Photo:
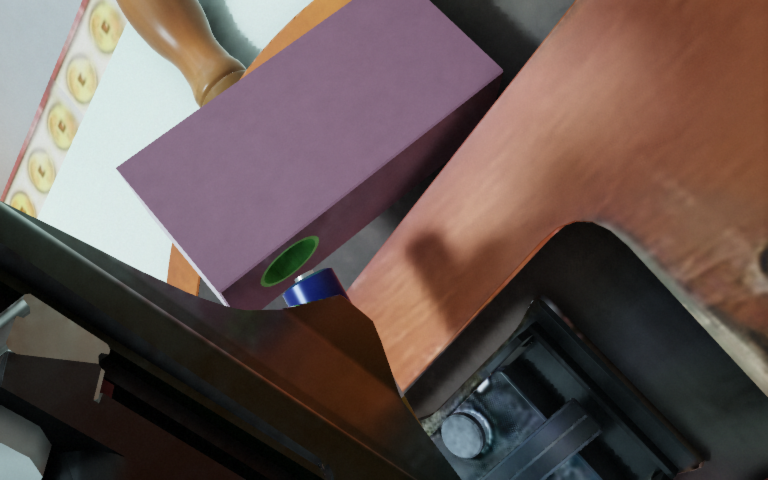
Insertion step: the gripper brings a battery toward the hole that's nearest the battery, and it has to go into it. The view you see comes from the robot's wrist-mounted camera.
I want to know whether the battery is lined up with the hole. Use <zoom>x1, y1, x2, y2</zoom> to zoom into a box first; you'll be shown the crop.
<zoom>220, 180, 360, 320</zoom>
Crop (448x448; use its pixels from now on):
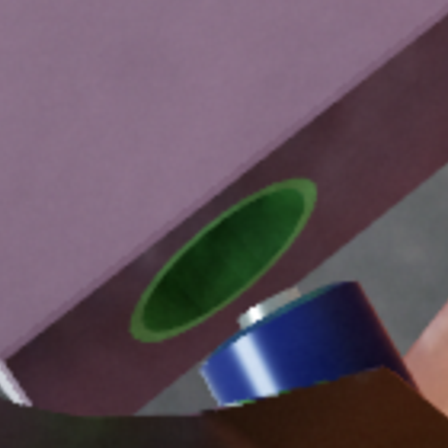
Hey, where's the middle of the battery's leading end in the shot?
(267, 303)
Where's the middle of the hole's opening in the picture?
(224, 261)
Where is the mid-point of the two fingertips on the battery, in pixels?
(264, 429)
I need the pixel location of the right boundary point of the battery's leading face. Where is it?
(333, 266)
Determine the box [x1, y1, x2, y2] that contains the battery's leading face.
[200, 265, 333, 341]
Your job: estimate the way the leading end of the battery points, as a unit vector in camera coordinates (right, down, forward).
[-0.50, -0.86, 0.09]
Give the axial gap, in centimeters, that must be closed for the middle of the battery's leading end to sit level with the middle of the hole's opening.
0.79 cm
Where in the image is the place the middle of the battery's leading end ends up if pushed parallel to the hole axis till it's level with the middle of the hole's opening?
(204, 232)
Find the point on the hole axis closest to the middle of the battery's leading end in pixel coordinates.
(284, 330)
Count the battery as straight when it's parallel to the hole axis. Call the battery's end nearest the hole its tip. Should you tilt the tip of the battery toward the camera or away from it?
away
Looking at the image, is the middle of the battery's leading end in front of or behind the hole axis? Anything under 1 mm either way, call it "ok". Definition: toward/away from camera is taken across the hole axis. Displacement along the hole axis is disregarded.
in front
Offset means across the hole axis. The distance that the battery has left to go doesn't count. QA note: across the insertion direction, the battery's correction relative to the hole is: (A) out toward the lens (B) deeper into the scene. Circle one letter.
B
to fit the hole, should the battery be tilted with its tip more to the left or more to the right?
left
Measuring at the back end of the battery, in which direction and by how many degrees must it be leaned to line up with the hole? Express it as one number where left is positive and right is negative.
-12°
